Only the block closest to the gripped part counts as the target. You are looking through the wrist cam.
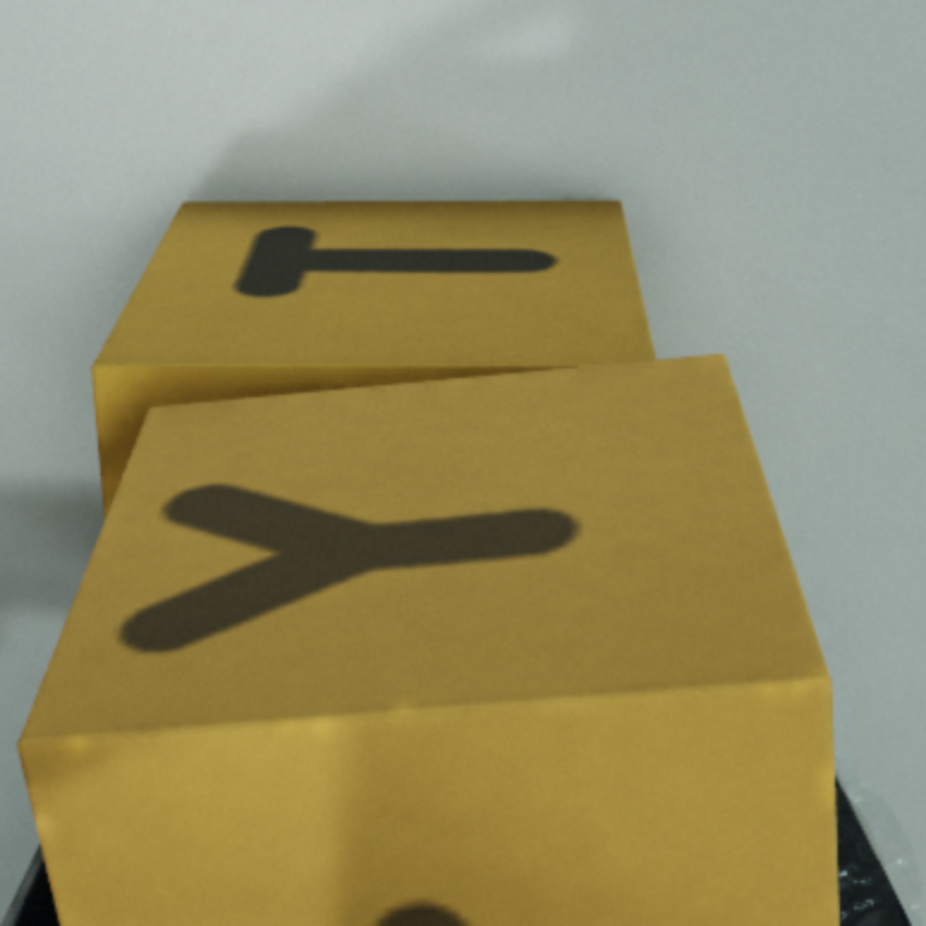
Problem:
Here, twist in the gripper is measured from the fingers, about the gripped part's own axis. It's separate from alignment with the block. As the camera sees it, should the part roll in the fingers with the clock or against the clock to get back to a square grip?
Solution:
with the clock
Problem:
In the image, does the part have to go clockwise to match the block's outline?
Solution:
Yes.
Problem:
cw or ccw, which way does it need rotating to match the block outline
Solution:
cw
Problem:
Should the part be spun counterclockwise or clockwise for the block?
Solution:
Clockwise
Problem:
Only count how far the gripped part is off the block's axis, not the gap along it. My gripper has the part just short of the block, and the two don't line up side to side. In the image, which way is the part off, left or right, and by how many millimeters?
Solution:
Right, 7.7 mm
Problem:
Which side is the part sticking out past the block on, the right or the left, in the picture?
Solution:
right
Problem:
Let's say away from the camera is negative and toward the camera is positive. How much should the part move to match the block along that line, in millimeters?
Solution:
-0.7 mm
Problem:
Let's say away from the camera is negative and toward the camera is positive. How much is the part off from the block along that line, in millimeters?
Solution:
+0.7 mm
